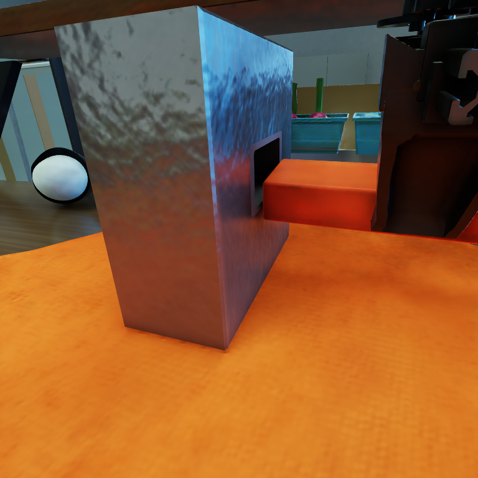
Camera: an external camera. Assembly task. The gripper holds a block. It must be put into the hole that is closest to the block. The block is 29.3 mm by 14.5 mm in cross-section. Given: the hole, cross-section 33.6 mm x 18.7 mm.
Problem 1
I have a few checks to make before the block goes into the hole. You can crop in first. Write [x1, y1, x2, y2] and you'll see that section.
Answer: [240, 90, 410, 260]
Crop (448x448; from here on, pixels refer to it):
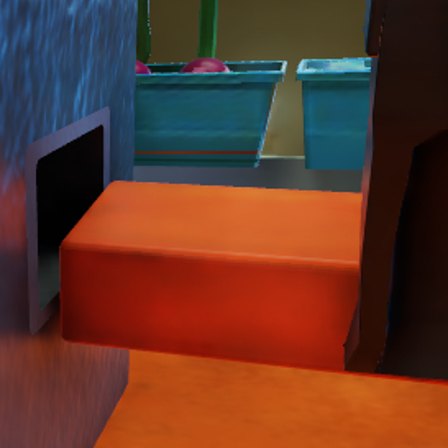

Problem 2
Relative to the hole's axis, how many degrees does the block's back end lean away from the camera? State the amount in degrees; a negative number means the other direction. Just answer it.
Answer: 0.6

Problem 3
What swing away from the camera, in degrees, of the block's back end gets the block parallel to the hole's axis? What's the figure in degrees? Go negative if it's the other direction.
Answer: -0.6

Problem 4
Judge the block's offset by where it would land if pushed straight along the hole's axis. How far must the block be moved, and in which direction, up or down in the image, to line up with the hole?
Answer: 6 mm up

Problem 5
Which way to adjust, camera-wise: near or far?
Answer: Near.

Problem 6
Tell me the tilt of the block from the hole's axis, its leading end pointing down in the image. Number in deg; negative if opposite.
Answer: -1.4

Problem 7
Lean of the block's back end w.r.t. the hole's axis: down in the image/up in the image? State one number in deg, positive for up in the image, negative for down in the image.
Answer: -1.4

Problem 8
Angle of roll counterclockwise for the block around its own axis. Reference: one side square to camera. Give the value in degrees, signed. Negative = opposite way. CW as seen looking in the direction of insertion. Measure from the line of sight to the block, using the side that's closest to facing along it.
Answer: 21.3

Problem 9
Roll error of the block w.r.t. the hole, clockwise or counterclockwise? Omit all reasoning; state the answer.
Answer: counterclockwise

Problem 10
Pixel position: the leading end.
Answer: (85, 256)

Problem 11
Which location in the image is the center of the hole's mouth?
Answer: (74, 209)

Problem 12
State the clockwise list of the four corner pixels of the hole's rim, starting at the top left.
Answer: (35, 160), (104, 123), (102, 245), (39, 312)

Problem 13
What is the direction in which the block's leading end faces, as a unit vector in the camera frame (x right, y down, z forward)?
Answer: [-0.94, -0.13, 0.32]

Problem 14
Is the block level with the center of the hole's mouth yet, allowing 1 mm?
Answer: yes

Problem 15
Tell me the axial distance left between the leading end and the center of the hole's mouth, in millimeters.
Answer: 1 mm

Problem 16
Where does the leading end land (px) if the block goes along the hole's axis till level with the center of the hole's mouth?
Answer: (80, 255)
